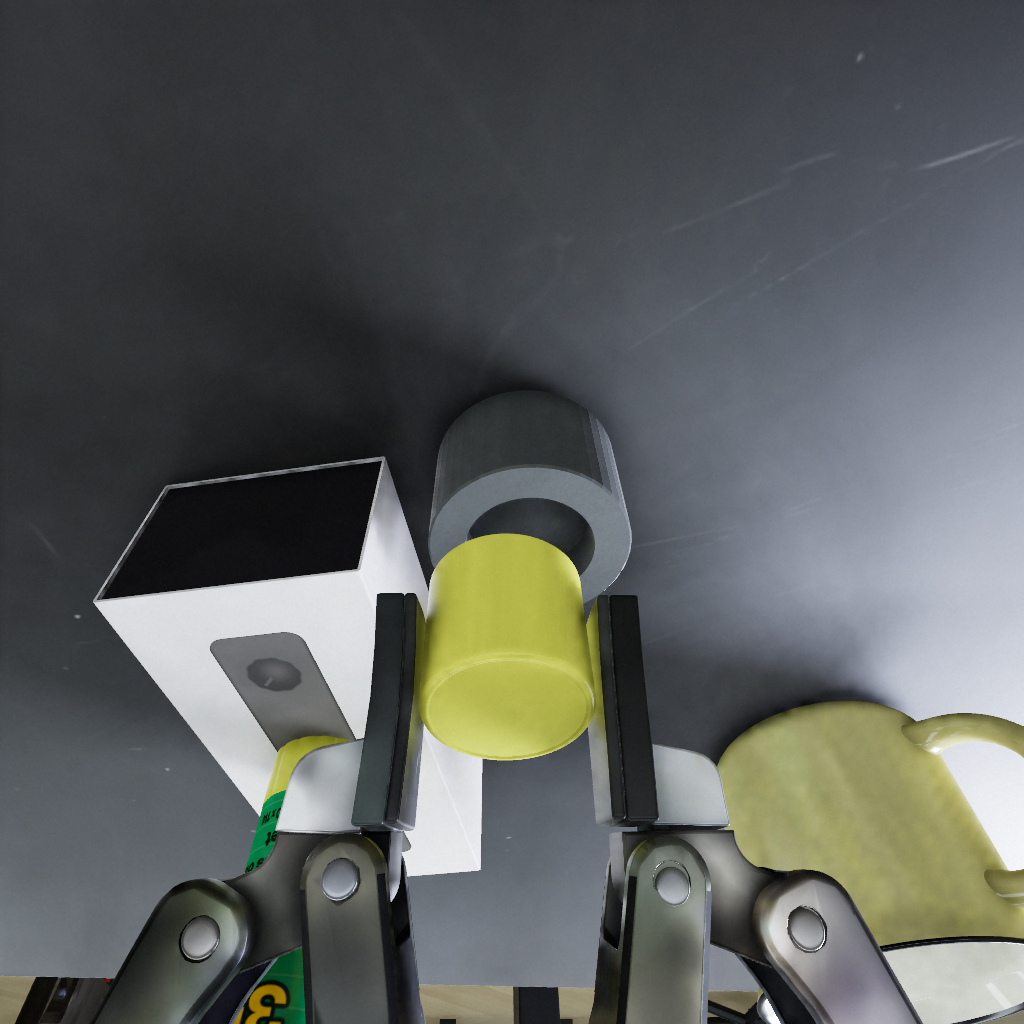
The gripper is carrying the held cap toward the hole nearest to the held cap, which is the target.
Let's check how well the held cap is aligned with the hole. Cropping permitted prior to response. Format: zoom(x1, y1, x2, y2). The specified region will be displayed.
zoom(180, 320, 740, 880)
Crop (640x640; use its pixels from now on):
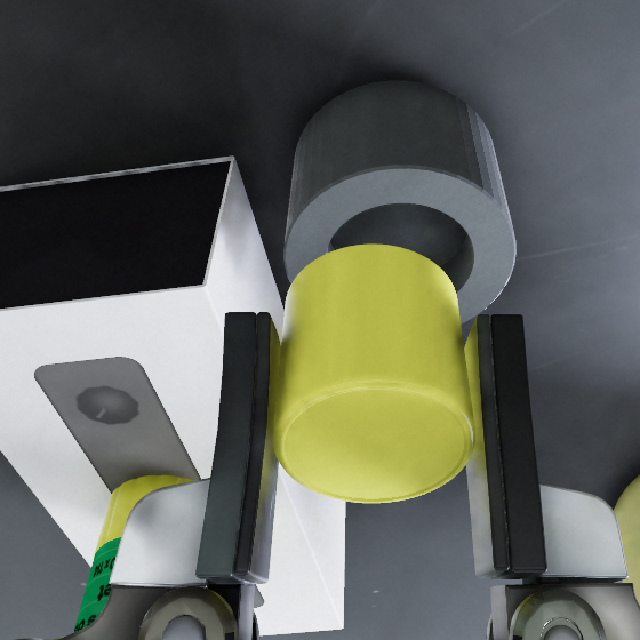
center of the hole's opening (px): (400, 261)
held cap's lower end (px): (371, 309)
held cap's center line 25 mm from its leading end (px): (374, 426)
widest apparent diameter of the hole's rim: 149 px
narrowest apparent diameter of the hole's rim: 110 px
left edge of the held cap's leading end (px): (285, 312)
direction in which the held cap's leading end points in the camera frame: [-0.02, -0.61, 0.79]
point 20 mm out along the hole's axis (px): (404, 331)
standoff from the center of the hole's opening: 26.1 mm
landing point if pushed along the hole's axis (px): (370, 216)
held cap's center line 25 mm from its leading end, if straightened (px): (373, 428)
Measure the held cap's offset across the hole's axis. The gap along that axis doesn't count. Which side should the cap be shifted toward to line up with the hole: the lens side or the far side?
the far side
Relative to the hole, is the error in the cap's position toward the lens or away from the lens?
Toward the lens
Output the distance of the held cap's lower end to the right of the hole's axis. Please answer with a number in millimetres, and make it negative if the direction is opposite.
-5.8
